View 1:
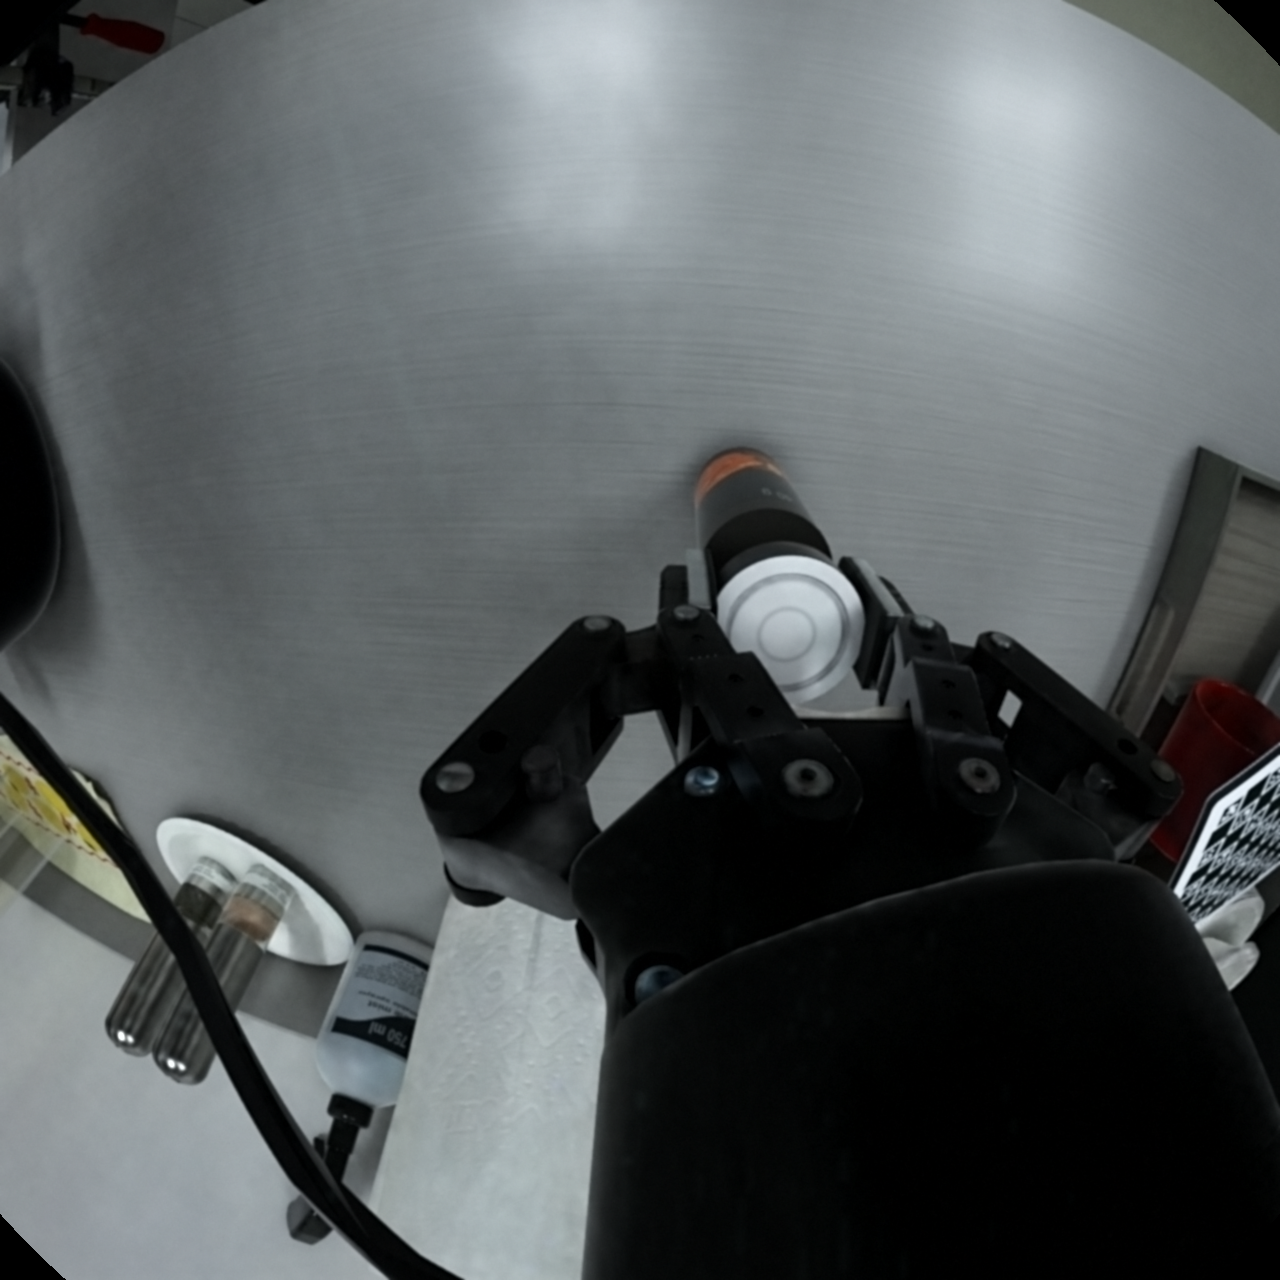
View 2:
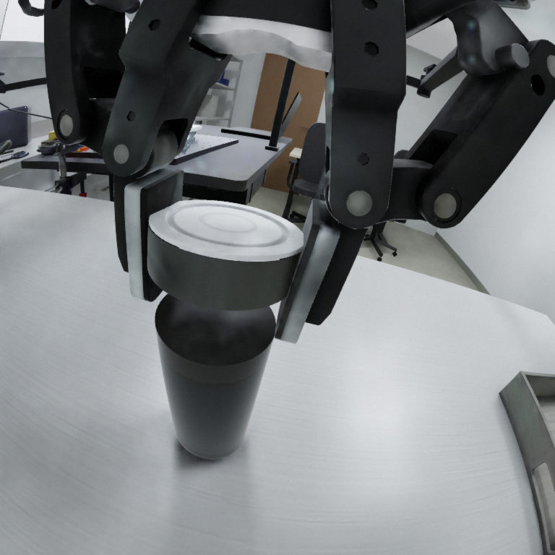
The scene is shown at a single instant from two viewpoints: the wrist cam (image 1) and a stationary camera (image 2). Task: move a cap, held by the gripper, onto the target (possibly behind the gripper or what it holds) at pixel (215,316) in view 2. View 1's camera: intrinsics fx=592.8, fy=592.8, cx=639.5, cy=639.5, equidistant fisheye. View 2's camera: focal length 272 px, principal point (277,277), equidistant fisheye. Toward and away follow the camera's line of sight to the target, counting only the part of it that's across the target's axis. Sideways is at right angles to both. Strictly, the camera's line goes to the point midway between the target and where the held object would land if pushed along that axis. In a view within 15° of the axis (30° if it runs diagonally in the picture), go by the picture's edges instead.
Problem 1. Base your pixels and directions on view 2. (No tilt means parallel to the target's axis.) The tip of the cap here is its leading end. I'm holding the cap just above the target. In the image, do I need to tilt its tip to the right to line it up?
Yes
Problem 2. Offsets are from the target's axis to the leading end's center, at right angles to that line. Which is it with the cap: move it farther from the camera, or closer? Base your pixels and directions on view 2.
Move it farther from the camera, 2.6 mm.
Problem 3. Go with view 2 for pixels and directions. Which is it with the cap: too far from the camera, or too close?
Too close to the camera, 2.6 mm.
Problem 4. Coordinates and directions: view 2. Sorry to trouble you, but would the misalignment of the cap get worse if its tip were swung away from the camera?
No
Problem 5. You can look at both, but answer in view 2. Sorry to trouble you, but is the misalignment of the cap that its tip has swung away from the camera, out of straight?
No
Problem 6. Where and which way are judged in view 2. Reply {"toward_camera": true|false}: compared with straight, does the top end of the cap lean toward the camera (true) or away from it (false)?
{"toward_camera": false}
